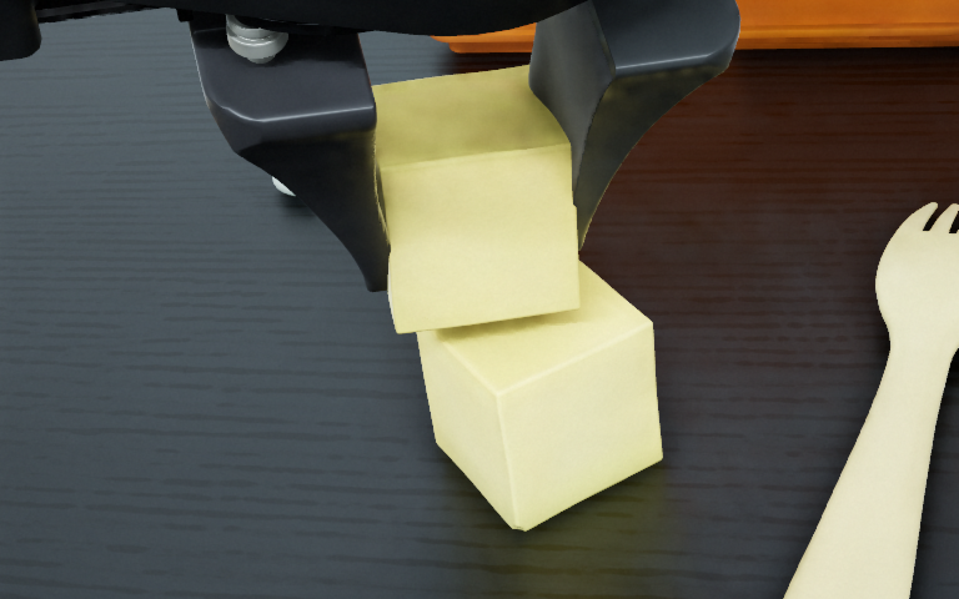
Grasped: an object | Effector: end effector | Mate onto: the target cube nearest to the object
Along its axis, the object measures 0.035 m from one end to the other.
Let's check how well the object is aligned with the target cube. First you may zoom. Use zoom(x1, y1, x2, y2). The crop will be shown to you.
zoom(280, 0, 780, 500)
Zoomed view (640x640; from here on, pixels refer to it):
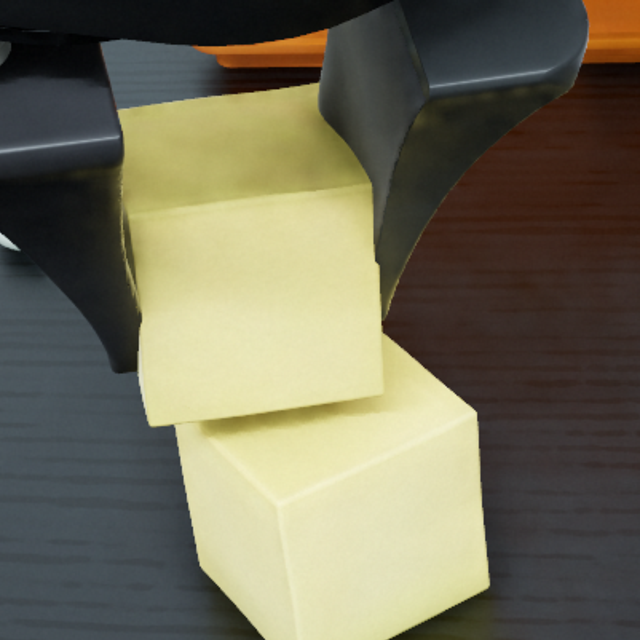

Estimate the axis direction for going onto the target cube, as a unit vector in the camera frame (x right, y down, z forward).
[0.14, 0.79, 0.60]

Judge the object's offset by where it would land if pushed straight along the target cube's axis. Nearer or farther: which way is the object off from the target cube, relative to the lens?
Farther

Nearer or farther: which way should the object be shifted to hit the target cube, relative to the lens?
Nearer

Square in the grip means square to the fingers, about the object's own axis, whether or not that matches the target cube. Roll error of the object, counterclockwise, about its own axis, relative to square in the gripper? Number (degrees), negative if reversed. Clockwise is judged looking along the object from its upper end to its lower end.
-2

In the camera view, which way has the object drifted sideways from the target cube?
To the left

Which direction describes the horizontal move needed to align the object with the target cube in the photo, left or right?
Right

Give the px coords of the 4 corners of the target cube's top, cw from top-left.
[164, 390], [355, 304], [479, 409], [276, 507]

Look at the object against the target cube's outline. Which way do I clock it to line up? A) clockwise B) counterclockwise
B

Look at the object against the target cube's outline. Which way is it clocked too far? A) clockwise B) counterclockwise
A

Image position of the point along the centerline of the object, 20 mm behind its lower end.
[241, 234]

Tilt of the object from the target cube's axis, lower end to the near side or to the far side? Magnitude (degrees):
2° to the near side

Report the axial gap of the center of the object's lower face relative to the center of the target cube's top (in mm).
6.8

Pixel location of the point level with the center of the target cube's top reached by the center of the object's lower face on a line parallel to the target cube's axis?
[256, 386]

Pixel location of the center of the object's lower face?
[250, 350]

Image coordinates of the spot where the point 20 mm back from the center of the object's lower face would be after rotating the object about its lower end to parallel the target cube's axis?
[230, 238]

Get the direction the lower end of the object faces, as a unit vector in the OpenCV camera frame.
[0.06, 0.82, 0.57]

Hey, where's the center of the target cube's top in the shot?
[318, 399]

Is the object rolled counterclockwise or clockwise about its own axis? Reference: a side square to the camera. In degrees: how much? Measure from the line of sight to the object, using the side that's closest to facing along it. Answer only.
7° counterclockwise

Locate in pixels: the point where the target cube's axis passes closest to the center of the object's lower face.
[312, 363]

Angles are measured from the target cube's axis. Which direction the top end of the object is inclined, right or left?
It is inclined to the right.

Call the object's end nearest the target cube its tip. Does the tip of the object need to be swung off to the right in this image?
Yes.
